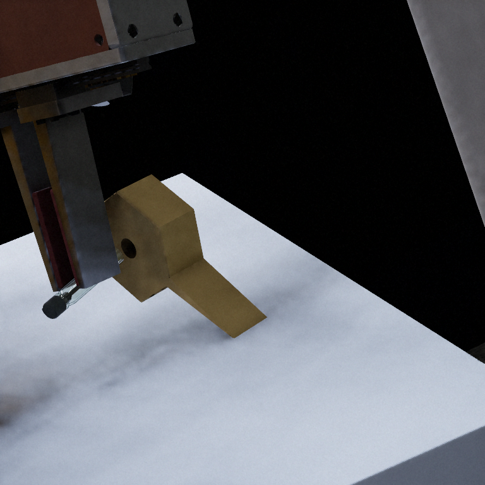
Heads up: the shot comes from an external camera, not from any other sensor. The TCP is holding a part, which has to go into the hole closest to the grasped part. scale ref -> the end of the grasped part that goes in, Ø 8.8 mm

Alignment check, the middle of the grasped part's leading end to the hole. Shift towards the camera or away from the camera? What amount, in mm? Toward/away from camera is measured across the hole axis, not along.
Away, 0.8 mm
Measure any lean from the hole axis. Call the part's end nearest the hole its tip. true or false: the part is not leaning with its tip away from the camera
false
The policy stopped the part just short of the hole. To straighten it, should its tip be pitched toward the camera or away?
Its tip should be pitched toward the camera.
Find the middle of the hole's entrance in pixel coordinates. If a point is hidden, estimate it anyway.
[128, 248]
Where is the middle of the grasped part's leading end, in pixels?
[116, 254]
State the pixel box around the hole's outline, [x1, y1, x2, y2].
[121, 238, 136, 258]
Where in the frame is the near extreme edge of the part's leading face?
[121, 251]
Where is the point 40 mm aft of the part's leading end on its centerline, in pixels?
[60, 302]
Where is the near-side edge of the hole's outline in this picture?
[134, 245]
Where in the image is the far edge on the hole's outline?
[123, 251]
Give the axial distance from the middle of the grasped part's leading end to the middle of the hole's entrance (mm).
7.9 mm
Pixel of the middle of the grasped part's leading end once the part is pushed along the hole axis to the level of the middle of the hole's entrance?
[129, 247]
